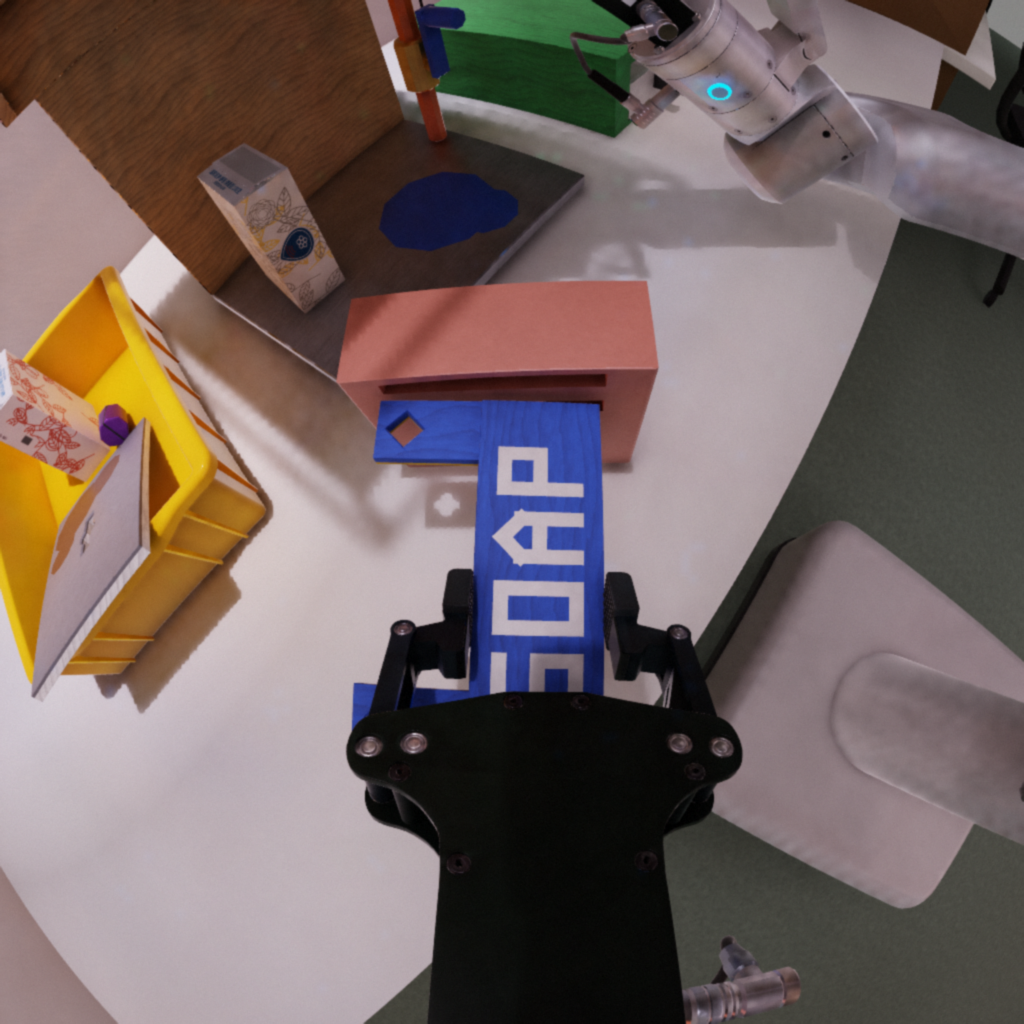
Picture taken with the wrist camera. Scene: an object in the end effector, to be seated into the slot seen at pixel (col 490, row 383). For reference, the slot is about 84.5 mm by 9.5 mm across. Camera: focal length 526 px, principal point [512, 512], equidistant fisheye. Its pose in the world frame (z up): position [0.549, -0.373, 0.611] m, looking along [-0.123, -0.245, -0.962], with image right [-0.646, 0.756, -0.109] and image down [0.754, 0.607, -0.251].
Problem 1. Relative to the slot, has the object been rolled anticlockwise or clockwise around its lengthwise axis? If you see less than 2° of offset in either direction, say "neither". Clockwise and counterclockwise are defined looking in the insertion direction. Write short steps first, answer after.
Across its leading end, its midline runs from [382, 403] to [597, 408]
Matched to the slot, that would run from [385, 409] to [598, 403]
So it's rolled about 6° clockwise
Final answer: Clockwise
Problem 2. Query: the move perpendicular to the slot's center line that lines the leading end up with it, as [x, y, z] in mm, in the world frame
[-1.2, 1.5, 9.8]
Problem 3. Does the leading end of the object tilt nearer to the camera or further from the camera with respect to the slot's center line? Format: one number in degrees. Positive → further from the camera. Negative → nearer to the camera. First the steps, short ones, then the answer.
If it were straight, the object would be seen about 64° from end-on
It's seen about 62° from end-on
Its rear end leans 64 - 62 = 2° nearer to the camera, so its leading end points further from the camera
Final answer: 2
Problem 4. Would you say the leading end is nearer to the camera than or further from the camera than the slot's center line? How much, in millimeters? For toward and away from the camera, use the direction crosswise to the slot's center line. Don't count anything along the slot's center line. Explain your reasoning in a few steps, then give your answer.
Leading end at [489, 404], slot at [490, 383]
Gap along the axis ≈ 3.8 mm
Pushed straight in, it lands at [489, 395]
Its miss has a component of 12.3 px further from the camera
Scale that way ≈ 1.24 px/mm
Offset = 12.3 / 1.24 = 9.9 mm
Final answer: Further, 9.9 mm
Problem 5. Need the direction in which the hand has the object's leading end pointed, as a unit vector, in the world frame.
[-0.78, -0.63, -0.03]
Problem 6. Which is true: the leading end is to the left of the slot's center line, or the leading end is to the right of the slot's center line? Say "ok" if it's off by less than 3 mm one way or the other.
ok
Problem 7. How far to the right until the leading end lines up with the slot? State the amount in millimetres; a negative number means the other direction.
0.3
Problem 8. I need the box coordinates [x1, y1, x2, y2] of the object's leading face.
[381, 399, 598, 412]
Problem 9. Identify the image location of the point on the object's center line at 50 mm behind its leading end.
[482, 533]
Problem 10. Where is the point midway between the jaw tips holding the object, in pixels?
[539, 598]
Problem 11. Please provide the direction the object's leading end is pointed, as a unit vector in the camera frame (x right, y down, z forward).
[0.03, -0.96, 0.28]
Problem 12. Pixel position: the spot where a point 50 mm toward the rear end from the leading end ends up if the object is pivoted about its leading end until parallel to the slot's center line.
[485, 534]
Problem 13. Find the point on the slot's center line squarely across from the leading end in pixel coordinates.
[490, 392]
